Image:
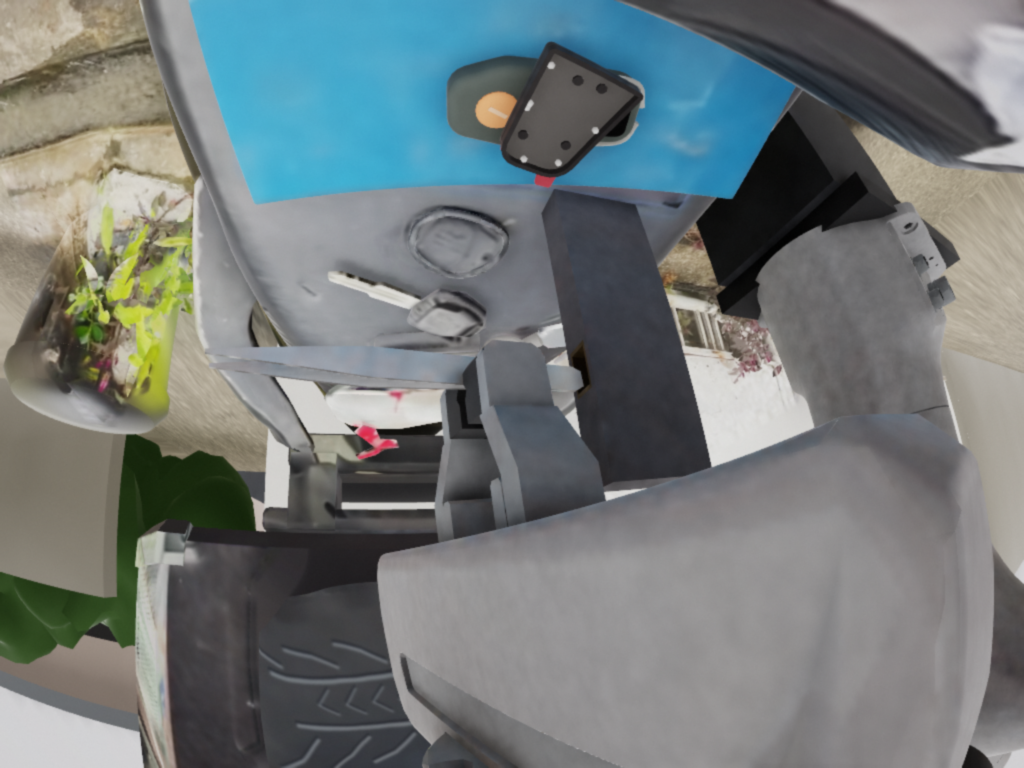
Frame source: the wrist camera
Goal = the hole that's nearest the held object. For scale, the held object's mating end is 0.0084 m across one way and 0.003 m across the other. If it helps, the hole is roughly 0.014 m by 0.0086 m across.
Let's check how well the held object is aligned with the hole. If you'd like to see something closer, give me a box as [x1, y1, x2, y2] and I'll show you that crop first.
[500, 310, 630, 440]
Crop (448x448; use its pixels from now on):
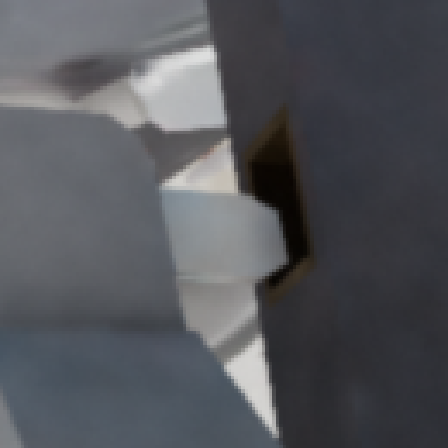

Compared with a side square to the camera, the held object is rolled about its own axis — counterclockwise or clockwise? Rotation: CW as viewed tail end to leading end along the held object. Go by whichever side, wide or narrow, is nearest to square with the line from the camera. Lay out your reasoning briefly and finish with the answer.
Across its leading end, its midline runs from (270, 208) to (284, 273)
Square to the camera, that would run from (279, 205) to (275, 276)
So it's rolled about 25° counterclockwise
=> Counterclockwise

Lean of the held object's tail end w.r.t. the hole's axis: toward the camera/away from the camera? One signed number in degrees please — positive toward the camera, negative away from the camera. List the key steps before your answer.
If it were straight, the held object would be seen about 63° from end-on
It's seen about 53° from end-on
Its tail end leans 63 - 53 = 10° toward the camera, so its leading end points away from the camera
=> 10

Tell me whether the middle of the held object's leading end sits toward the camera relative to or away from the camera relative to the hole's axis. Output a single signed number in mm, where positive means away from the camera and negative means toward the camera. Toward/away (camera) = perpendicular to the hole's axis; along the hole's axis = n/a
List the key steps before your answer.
Leading end at (277, 240), hole at (277, 206)
Gap along the axis ≈ 2.3 mm
Pushed straight in, it lands at (300, 241)
Its miss has a component of 23.9 px toward the camera
Scale that way ≈ 4.78 px/mm
Offset = 23.9 / 4.78 = 5.0 mm
=> -5.0
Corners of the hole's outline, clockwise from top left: (284, 120), (309, 254), (270, 291), (248, 162)
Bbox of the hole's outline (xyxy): [248, 120, 309, 291]
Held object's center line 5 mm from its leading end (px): (233, 238)
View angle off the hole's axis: 64 deg
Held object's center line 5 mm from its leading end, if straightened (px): (228, 238)
